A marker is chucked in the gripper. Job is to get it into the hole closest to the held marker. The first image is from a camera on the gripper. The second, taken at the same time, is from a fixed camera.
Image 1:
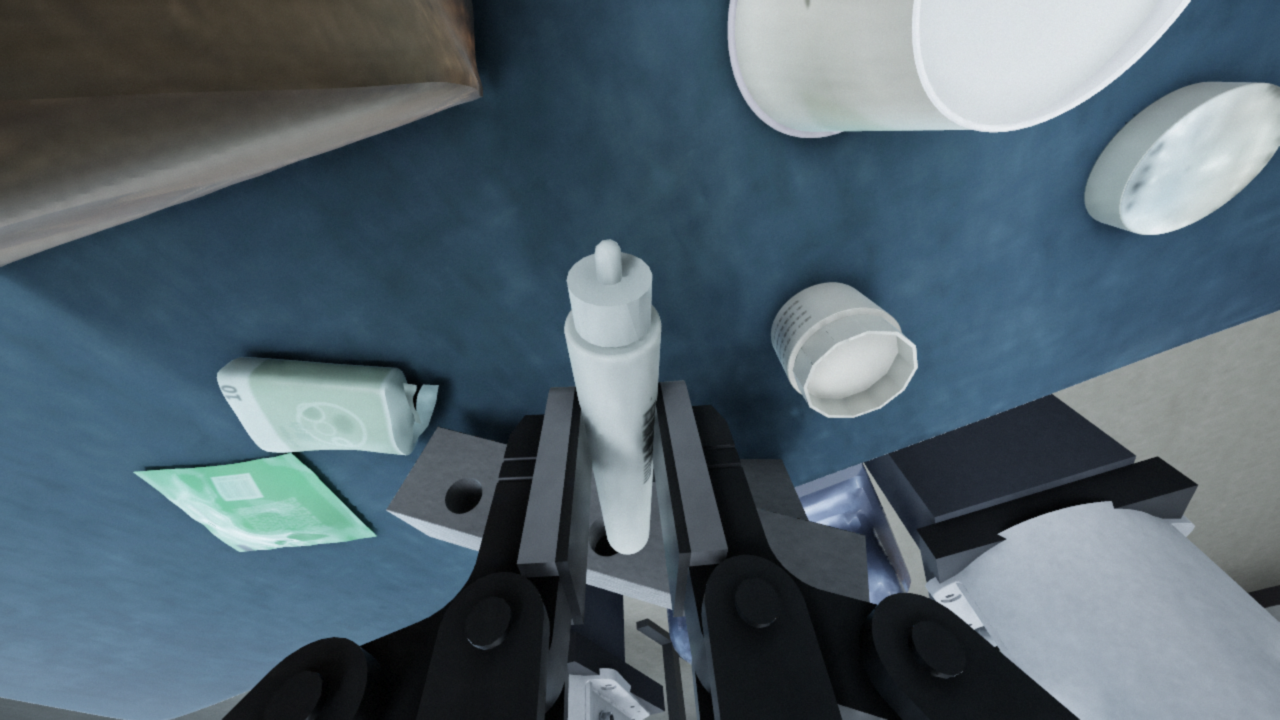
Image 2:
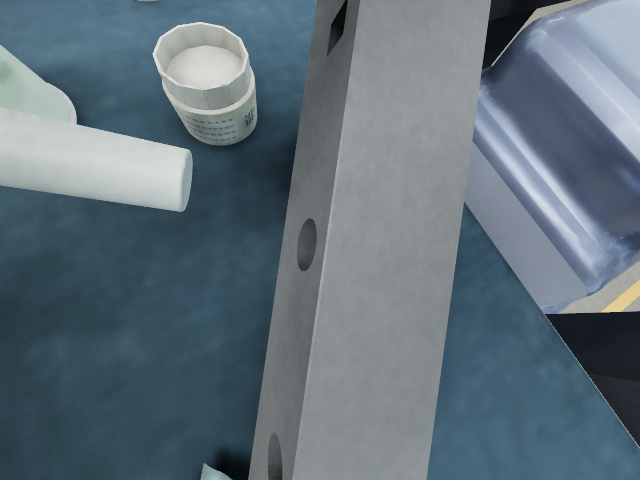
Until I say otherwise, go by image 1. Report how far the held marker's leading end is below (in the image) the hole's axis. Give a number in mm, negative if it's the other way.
7
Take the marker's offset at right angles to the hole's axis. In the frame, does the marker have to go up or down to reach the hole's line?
It has to go up in the frame.
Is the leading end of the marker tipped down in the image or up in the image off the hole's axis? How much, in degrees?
2.7 deg down
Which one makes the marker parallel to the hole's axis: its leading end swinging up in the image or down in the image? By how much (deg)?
2.7 deg up
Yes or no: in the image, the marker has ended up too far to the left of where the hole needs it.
No
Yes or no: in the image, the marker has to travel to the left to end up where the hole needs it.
Yes
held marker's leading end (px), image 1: [628, 532]
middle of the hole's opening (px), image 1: [607, 535]
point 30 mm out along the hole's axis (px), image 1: [602, 515]
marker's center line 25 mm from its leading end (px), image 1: [626, 507]
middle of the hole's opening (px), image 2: [305, 244]
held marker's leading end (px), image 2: [187, 181]
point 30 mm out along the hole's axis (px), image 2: [201, 230]
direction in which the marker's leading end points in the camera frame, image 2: [0.93, 0.13, 0.35]
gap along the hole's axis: 35 mm
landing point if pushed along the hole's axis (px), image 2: [316, 207]
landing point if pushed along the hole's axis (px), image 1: [630, 553]
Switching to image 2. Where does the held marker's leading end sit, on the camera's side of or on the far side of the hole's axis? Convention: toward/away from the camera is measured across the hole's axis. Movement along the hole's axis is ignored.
camera's side
